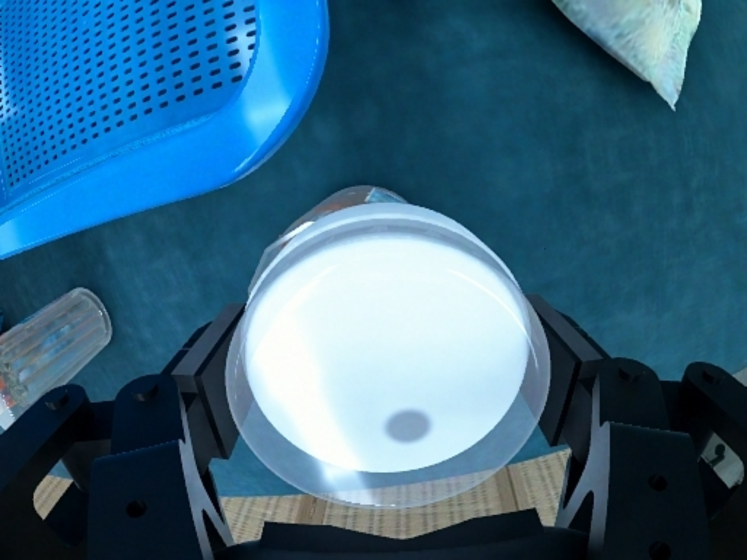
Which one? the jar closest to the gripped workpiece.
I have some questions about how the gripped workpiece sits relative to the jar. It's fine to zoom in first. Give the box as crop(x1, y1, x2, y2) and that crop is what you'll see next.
crop(150, 90, 610, 550)
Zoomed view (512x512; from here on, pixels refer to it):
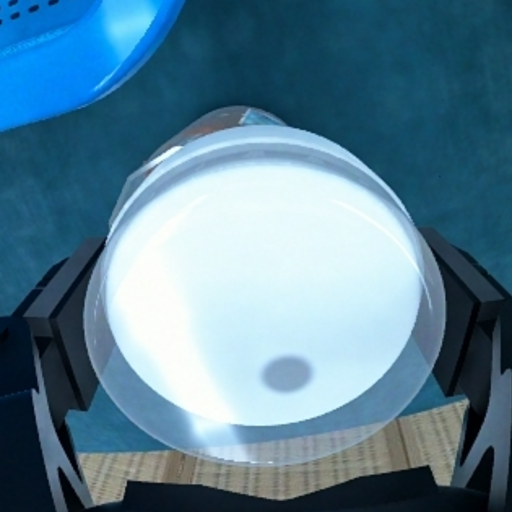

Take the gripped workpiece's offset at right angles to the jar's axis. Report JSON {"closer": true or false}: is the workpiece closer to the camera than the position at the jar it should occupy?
{"closer": true}

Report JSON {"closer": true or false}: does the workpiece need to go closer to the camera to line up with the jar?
{"closer": false}

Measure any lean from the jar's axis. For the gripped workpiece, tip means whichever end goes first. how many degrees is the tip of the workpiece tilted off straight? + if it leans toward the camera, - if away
-2°

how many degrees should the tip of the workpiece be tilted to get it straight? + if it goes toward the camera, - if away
+2°

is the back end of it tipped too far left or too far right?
right

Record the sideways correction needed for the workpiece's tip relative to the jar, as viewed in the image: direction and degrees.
Right, 5°
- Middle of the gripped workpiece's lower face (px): (261, 270)
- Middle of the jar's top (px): (210, 251)
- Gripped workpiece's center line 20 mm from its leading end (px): (265, 317)
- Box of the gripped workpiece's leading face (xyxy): [120, 124, 399, 376]
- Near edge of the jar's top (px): (234, 146)
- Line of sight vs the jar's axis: 28 degrees
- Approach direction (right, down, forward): [0.09, -0.36, 0.93]
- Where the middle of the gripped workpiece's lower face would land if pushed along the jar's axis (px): (265, 240)
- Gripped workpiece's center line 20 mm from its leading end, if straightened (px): (255, 319)
